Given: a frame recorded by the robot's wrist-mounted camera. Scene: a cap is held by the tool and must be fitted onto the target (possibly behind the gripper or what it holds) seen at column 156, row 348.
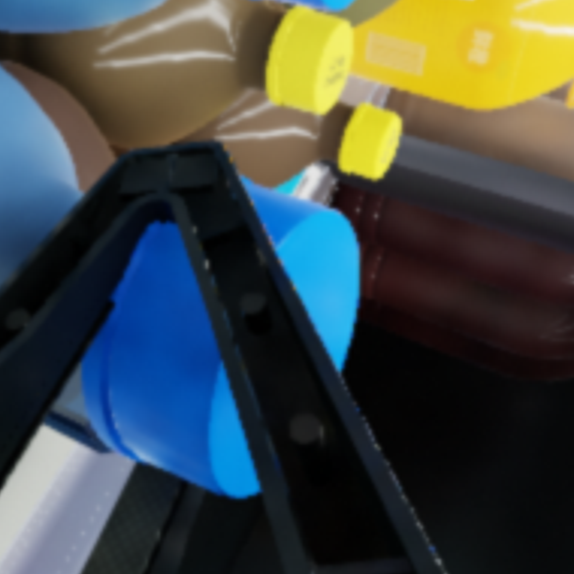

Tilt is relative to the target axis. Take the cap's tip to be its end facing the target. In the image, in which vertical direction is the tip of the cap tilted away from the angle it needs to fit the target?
Down
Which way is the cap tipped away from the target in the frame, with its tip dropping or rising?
dropping
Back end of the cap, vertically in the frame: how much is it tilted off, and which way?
2°, up
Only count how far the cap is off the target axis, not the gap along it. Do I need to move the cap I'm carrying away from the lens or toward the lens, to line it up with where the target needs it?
I need to move it away from the lens.
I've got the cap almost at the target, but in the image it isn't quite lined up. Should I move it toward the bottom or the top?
bottom
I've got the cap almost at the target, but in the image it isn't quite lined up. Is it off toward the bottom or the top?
top
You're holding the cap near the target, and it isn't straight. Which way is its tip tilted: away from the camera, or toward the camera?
away
